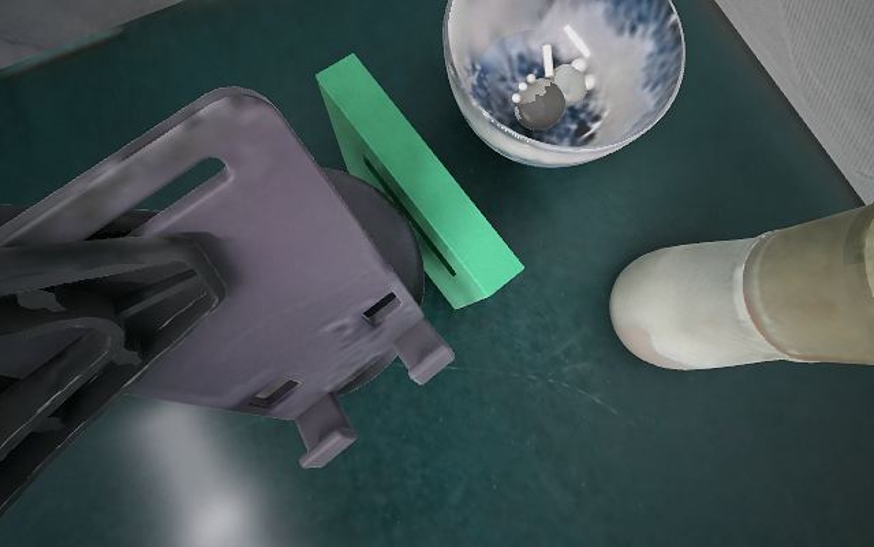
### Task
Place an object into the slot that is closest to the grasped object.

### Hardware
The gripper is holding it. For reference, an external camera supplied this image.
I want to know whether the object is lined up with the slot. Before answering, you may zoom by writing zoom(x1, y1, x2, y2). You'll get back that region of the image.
zoom(120, 30, 540, 450)
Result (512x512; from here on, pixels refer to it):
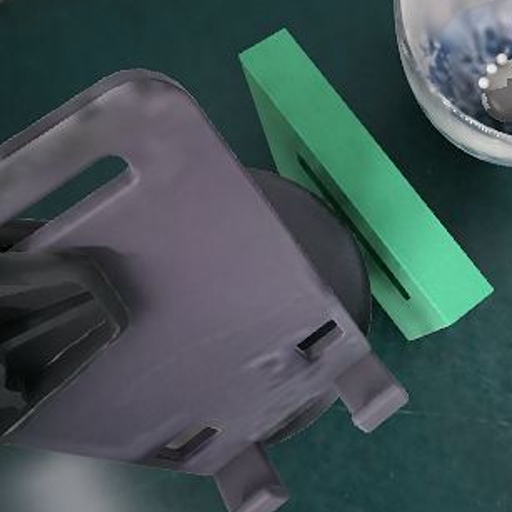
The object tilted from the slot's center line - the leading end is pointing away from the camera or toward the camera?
toward
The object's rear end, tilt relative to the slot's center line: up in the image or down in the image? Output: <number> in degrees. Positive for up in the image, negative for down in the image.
-1
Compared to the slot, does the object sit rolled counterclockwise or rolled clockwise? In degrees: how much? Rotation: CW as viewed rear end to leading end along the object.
1° clockwise
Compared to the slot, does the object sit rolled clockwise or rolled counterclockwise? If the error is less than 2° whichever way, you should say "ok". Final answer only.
ok
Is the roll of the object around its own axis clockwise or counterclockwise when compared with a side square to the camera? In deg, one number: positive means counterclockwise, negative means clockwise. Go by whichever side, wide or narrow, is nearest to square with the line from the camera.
14
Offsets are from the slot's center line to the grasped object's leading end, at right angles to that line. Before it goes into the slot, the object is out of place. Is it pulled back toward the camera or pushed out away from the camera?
Pulled back
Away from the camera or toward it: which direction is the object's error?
Toward the camera.
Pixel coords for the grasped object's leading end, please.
x=343, y=222
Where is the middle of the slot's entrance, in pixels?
x=351, y=226
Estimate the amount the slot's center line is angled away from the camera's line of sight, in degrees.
78
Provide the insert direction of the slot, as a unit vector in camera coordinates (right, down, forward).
[0.79, -0.59, 0.18]
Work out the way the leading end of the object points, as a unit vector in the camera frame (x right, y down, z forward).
[0.78, -0.61, 0.11]
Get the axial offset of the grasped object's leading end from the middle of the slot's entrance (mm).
3
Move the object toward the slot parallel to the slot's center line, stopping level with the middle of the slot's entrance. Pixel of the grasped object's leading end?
x=351, y=216
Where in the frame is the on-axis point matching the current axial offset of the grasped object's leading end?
x=344, y=231
